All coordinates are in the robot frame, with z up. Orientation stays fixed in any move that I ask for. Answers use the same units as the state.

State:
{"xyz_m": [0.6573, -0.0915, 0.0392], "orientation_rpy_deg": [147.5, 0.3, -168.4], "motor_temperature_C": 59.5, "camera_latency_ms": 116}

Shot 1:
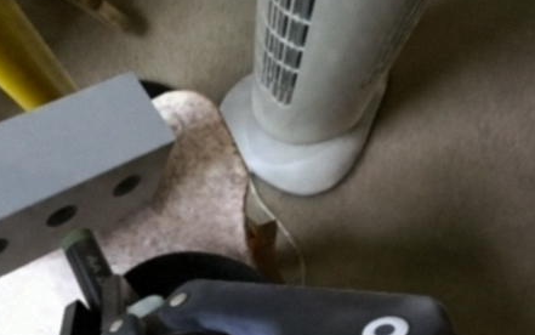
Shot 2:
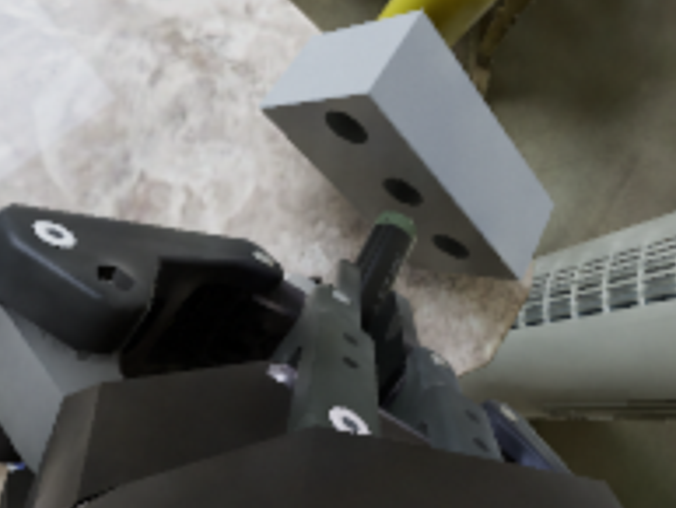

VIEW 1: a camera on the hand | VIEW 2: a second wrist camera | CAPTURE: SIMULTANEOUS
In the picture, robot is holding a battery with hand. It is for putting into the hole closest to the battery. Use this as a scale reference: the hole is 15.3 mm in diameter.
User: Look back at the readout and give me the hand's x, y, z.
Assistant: [0.6573, -0.0915, 0.0392]
